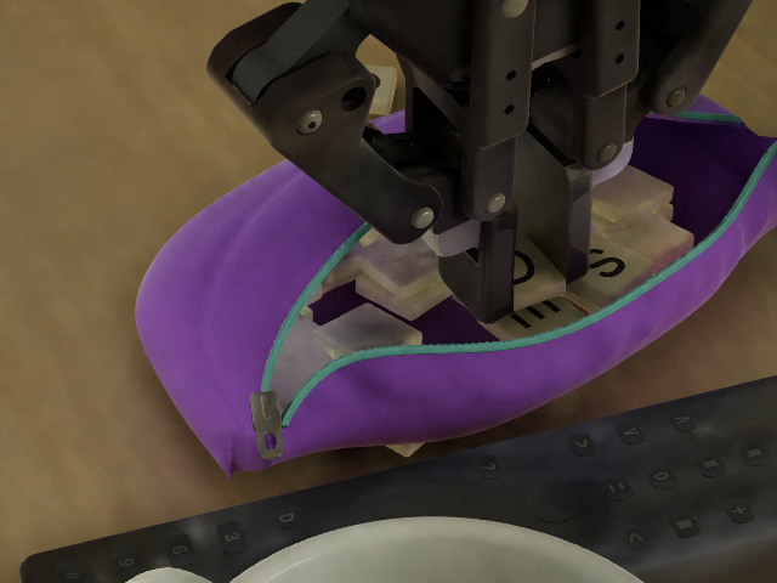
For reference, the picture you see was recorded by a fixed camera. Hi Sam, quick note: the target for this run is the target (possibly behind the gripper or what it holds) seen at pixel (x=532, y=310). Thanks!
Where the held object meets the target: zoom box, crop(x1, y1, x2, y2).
crop(370, 160, 660, 450)
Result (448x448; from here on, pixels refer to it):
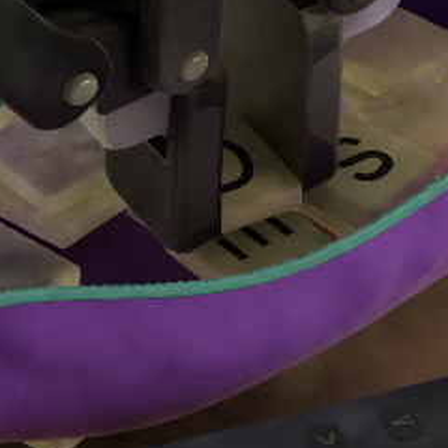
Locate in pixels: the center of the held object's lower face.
(221, 185)
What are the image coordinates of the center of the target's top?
(250, 232)
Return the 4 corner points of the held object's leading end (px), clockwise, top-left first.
(139, 163), (250, 126), (305, 207), (191, 246)
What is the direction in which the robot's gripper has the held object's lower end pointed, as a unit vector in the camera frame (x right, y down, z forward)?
[0.04, 0.68, 0.73]
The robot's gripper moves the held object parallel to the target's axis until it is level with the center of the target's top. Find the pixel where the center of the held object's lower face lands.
(220, 206)
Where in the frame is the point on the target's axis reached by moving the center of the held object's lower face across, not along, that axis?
(251, 211)
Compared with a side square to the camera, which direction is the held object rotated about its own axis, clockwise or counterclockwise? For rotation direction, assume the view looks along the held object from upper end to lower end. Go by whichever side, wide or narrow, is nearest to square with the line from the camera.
counterclockwise
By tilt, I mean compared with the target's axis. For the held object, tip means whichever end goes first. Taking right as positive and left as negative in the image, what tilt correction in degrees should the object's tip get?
-3°
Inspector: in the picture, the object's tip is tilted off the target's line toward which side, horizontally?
Right
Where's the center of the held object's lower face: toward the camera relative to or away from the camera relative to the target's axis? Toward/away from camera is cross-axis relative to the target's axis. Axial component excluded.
away
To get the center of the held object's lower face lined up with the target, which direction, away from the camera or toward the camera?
toward
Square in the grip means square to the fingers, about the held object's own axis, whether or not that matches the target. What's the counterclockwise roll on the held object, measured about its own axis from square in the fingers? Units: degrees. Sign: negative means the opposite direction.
-8
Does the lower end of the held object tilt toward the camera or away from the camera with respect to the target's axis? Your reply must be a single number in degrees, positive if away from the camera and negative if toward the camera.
+9
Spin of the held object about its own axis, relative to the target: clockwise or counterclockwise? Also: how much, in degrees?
clockwise, 16°
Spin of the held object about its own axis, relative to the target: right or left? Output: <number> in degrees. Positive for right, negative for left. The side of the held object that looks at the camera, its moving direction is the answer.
-16
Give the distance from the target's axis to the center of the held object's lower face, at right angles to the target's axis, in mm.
7.5 mm
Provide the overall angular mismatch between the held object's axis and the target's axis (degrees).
9°
